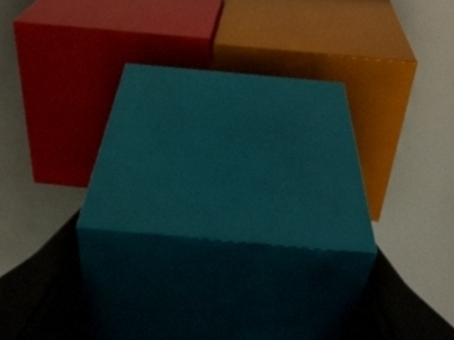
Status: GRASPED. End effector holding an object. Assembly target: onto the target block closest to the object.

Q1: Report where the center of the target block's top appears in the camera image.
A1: (302, 139)
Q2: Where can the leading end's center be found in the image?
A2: (225, 154)
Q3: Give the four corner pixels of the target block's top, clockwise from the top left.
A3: (212, 42), (420, 61), (379, 223), (203, 205)
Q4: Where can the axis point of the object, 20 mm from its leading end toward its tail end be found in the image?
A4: (221, 229)
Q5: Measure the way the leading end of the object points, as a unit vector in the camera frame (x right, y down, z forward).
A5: [0.05, -0.64, 0.77]
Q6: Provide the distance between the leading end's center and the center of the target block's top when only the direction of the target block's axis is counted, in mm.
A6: 8.4
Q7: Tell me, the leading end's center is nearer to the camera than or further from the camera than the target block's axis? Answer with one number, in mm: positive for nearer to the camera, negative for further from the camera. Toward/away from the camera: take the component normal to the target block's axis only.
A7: 0.3
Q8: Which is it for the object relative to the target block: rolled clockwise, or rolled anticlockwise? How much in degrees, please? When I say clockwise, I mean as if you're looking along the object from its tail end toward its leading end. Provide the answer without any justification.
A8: 2 degrees clockwise
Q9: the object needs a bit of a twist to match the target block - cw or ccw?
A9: ccw
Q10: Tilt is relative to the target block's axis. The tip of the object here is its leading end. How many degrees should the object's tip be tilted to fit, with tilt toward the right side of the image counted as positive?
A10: 3°
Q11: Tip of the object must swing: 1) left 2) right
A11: 2
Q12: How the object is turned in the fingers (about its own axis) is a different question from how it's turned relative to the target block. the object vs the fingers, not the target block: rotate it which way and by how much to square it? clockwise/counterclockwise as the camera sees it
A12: counterclockwise, 2°
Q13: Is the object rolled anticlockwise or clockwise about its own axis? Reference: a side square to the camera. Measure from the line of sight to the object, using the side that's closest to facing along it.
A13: clockwise
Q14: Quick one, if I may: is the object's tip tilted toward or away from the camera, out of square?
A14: Toward
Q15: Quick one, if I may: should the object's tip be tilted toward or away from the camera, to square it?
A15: Away
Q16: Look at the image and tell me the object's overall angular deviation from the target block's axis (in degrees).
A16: 9
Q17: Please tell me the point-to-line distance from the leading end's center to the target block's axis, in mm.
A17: 15.5
